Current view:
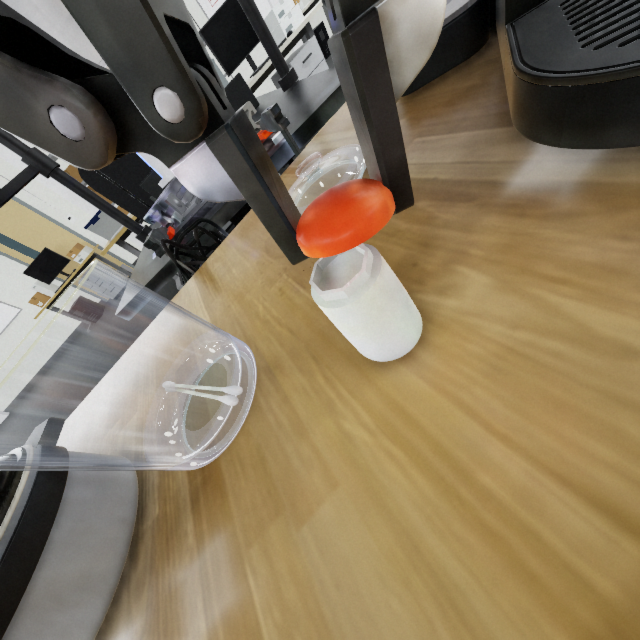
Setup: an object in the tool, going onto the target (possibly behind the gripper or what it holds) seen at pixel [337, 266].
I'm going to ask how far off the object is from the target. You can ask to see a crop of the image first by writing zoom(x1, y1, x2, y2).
zoom(250, 160, 430, 340)
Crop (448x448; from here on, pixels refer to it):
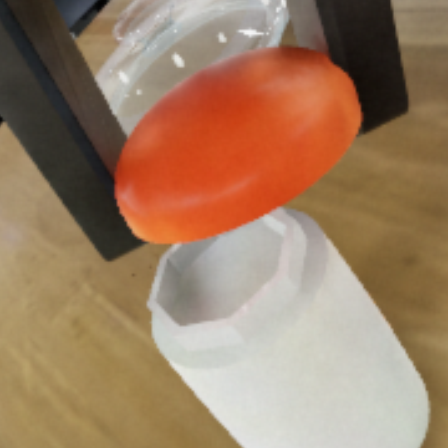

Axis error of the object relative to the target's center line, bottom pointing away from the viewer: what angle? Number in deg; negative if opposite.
-9

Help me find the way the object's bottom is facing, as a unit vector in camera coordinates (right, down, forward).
[0.45, 0.65, 0.61]

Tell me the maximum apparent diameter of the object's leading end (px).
258

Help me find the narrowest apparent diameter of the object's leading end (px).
98

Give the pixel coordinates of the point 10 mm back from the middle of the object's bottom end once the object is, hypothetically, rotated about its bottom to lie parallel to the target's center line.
(194, 97)

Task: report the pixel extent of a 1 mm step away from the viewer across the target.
4.5

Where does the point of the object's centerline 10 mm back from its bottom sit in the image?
(202, 85)

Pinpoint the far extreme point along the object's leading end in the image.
(207, 137)

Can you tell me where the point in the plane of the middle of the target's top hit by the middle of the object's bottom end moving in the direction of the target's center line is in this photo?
(277, 232)

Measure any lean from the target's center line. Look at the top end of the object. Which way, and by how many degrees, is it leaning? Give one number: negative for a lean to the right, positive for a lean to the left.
-9°

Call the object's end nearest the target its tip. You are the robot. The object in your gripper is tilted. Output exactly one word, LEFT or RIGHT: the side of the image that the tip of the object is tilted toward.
LEFT

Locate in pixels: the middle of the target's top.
(217, 265)

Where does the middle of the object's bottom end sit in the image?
(237, 167)

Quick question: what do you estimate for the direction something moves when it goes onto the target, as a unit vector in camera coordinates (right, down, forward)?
[0.54, 0.47, 0.70]
